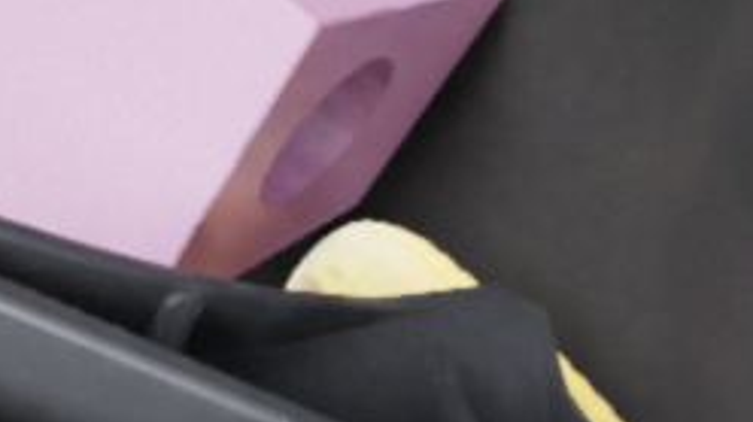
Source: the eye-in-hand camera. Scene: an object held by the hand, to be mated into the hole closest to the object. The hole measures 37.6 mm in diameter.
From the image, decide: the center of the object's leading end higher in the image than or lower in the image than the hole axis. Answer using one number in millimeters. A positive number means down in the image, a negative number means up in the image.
+20.8
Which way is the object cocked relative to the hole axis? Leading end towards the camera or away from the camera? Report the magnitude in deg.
Away, 1°
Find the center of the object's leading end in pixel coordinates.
(306, 258)
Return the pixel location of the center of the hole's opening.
(328, 132)
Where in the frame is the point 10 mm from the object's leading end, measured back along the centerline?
(347, 292)
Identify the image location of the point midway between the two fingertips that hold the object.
(471, 354)
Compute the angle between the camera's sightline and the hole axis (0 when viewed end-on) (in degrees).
75°
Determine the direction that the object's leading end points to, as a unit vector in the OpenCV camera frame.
[-0.77, -0.63, 0.09]
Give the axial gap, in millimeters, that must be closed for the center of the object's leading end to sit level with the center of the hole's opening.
13.3 mm
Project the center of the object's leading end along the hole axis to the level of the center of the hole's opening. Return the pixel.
(255, 213)
